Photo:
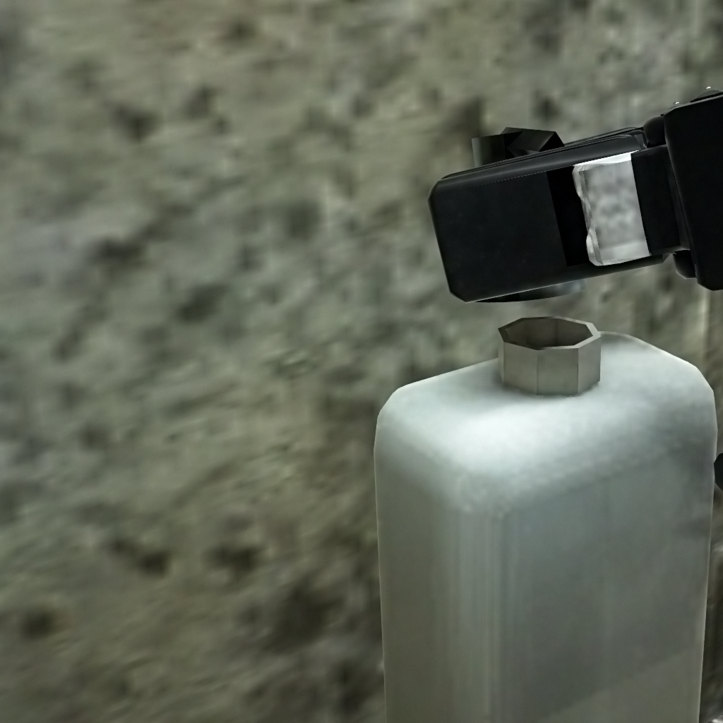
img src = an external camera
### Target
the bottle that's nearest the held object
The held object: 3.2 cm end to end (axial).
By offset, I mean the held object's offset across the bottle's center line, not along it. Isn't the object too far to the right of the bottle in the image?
No
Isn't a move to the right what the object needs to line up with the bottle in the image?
Yes
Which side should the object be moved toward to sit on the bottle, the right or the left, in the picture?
right
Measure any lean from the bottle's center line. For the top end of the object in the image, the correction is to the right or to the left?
right
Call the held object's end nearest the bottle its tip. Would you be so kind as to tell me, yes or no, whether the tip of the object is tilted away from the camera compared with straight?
No
